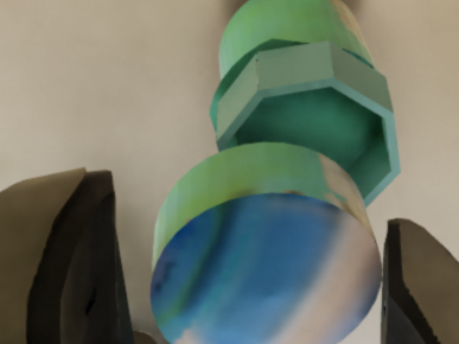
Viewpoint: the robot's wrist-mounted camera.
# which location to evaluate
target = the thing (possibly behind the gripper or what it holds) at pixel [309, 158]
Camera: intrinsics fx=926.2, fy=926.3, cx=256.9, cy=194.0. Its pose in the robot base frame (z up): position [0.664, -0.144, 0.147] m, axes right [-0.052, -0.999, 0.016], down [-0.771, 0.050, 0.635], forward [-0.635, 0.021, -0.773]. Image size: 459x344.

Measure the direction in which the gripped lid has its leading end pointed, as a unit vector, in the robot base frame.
[-0.10, 0.01, -1.00]
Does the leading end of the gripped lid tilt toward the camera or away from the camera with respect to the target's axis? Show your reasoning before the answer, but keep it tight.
Leading end at (259, 234)
10 mm back along its center line: (260, 277)
If it were straight, that would be at (260, 283)
The difference has a component of 5.0 px toward the camera
At about 5.18 px/mm, that's 5.0 / 5.18 = 1.0 mm
Its back end leans asin(1.0 / 10) = 6° that way, so its leading end points away from the camera
Answer: away
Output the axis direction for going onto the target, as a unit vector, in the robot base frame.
[0.00, 0.00, -1.00]
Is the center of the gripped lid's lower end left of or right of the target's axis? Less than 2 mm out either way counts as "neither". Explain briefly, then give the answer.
Leading end at (259, 234), target at (309, 158)
Gap along the axis ≈ 8.7 mm
Pushed straight on, it lands at (258, 196)
Its miss has a component of 53.8 px left
Scale that way ≈ 6.61 px/mm
Offset = 53.8 / 6.61 = 8.1 mm
Answer: left
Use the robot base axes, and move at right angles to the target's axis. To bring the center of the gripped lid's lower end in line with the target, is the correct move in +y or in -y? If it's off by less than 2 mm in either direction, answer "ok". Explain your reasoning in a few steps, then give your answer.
Move right ≈ 8.1 mm, along [0.01, -1.00, 0.00]
Move away from the camera ≈ -6.7 mm, along [-1.00, -0.01, 0.00]
y: 8.1 × -1.0 + -6.7 × -0.01 = -8.0 mm
Answer: -y
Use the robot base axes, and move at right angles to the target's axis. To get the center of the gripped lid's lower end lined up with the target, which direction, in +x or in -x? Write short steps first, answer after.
Move right ≈ 8.1 mm, along [0.01, -1.00, 0.00]
Move away from the camera ≈ -6.7 mm, along [-1.00, -0.01, 0.00]
x: 8.1 × 0.01 + -6.7 × -1.0 = 6.8 mm
Answer: +x
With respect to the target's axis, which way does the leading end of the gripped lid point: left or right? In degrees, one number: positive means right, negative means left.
-1
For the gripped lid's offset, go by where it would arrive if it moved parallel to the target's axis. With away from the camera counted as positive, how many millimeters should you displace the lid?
-6.7 mm
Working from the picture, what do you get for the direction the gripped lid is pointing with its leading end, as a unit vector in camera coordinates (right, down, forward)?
[-0.02, -0.56, 0.83]
